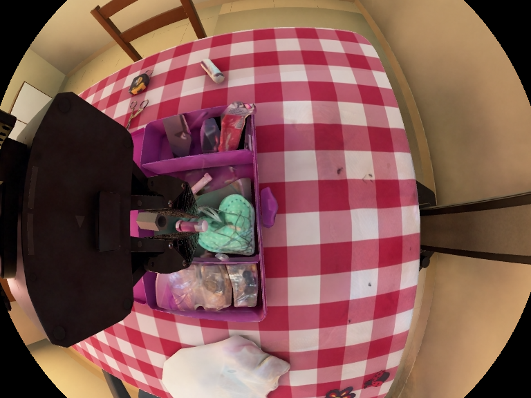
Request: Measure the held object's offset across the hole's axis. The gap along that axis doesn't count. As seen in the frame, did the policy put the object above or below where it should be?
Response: Below
